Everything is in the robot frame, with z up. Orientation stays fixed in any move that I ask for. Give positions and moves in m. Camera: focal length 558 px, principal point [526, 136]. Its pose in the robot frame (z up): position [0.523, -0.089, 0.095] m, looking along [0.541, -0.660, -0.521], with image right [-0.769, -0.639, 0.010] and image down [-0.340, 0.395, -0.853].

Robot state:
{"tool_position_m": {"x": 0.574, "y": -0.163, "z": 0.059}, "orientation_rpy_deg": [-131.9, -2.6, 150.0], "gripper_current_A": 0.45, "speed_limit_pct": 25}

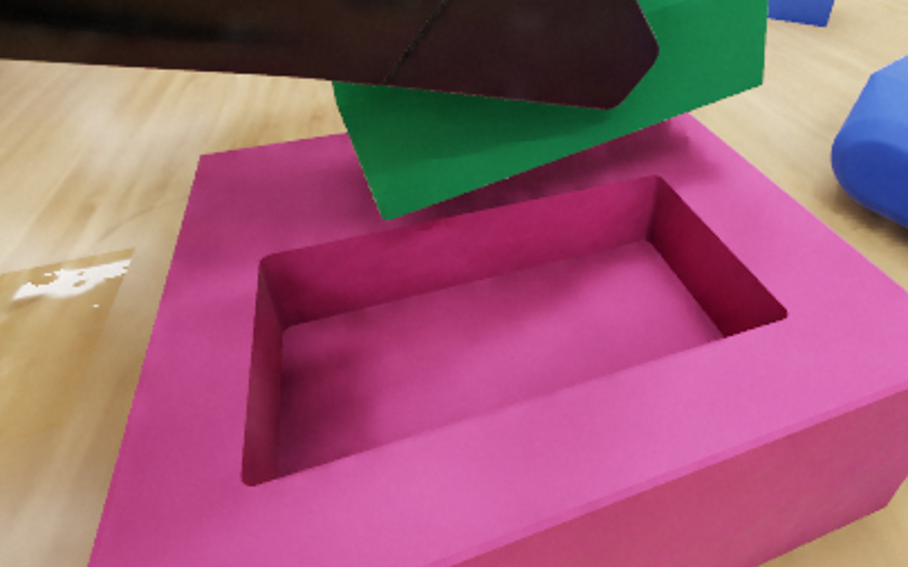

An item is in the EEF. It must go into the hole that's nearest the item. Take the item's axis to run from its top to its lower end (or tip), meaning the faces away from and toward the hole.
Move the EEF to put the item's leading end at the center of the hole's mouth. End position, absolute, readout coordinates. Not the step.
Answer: {"x": 0.559, "y": -0.136, "z": 0.047}
